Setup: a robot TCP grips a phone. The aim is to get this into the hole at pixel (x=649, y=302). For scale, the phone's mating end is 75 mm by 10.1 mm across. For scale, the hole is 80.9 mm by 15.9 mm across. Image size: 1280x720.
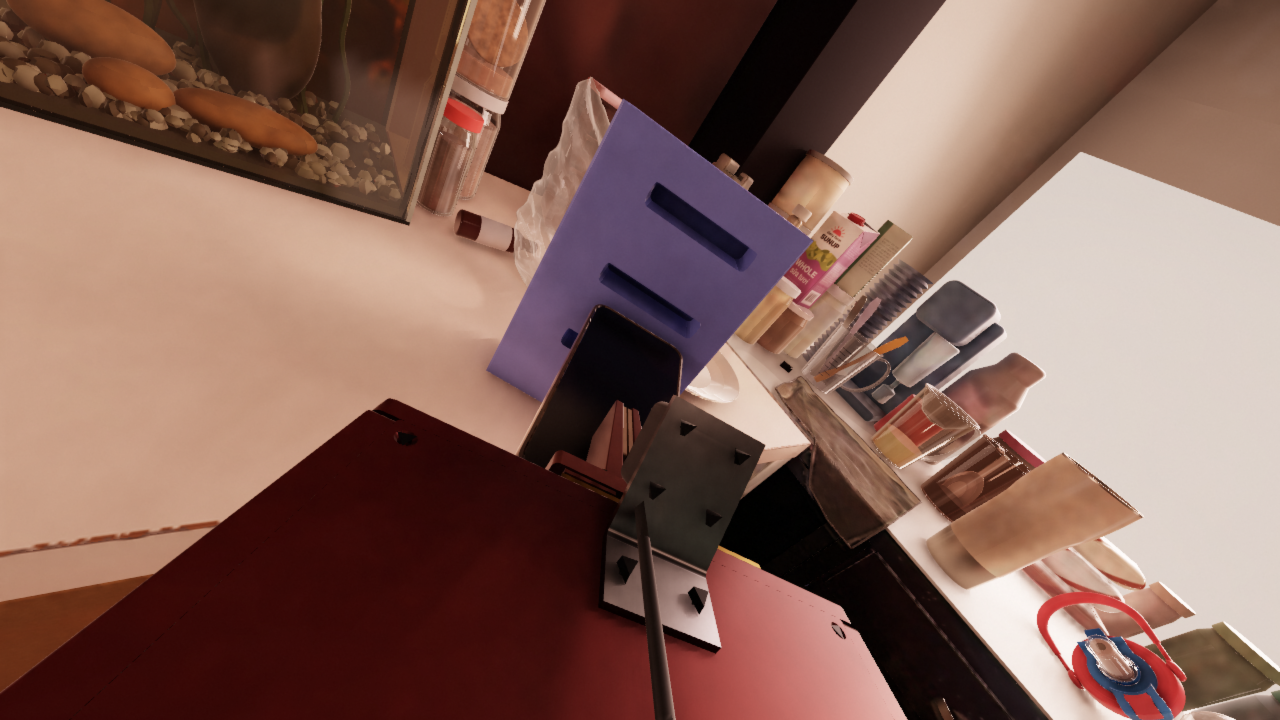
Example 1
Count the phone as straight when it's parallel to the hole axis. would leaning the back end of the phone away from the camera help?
no
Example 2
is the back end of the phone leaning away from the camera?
yes
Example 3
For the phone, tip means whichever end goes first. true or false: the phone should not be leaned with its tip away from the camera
false
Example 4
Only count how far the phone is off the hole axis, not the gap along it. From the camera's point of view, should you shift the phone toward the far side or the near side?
The near side
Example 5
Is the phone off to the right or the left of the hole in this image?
The left
